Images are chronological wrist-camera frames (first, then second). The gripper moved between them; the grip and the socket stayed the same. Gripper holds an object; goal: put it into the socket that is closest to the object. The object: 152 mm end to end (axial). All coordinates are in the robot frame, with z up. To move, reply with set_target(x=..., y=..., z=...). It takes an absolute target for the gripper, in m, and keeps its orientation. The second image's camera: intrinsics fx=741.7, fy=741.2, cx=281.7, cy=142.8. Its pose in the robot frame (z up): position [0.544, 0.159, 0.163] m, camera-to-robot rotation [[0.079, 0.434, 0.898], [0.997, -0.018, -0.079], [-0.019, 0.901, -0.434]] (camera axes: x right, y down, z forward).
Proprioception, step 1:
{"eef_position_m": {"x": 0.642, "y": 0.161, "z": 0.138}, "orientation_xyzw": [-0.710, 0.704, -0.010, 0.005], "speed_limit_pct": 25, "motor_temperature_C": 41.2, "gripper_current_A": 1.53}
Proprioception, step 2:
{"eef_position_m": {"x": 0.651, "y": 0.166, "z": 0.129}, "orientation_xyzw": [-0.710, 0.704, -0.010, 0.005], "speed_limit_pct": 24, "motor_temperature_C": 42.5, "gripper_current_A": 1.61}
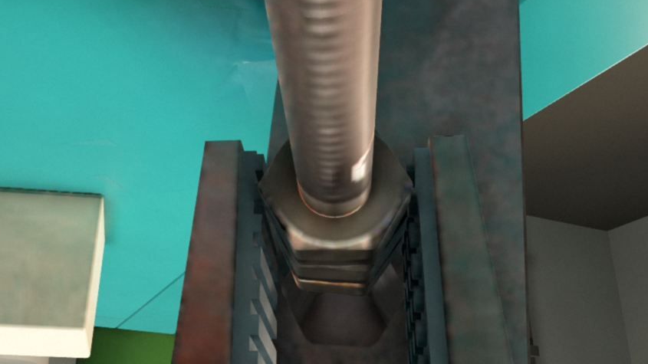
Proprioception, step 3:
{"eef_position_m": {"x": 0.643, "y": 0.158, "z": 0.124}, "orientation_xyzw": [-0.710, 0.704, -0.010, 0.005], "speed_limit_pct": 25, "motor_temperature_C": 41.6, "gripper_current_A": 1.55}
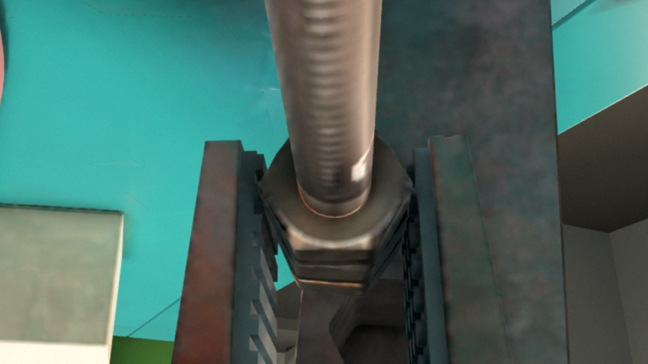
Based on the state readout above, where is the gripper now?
{"x": 0.643, "y": 0.158, "z": 0.124}
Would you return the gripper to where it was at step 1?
set_target(x=0.642, y=0.161, z=0.138)
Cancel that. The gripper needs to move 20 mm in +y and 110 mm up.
set_target(x=0.643, y=0.178, z=0.234)
